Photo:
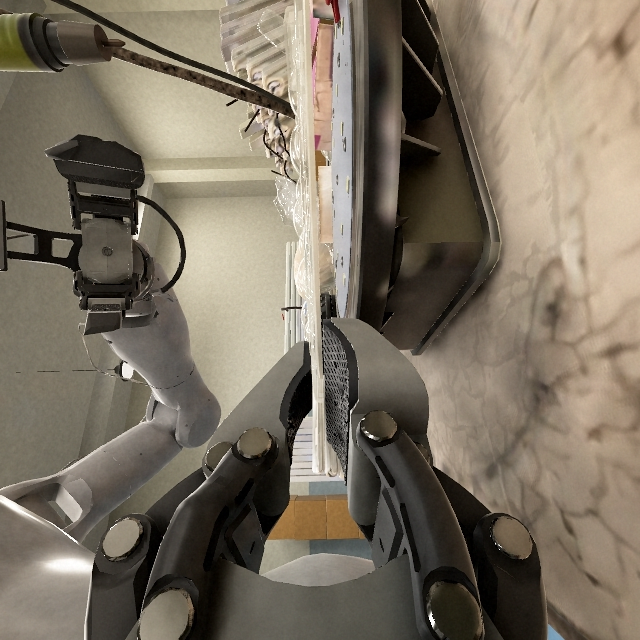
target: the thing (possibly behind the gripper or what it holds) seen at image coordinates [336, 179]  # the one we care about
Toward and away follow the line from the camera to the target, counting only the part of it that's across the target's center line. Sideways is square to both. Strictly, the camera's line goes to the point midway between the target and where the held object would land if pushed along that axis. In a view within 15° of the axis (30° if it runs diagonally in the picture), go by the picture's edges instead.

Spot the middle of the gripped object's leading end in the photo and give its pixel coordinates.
(317, 211)
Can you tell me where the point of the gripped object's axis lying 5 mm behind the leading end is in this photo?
(307, 211)
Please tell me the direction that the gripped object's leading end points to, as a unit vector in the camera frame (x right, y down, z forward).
[1.00, -0.04, 0.00]
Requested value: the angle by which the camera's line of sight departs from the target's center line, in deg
87 degrees
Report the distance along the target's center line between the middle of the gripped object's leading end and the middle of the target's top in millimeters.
11.4 mm
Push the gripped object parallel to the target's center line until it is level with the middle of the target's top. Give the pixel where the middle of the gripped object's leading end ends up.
(338, 210)
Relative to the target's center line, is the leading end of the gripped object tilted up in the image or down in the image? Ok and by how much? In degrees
up, 1 degree
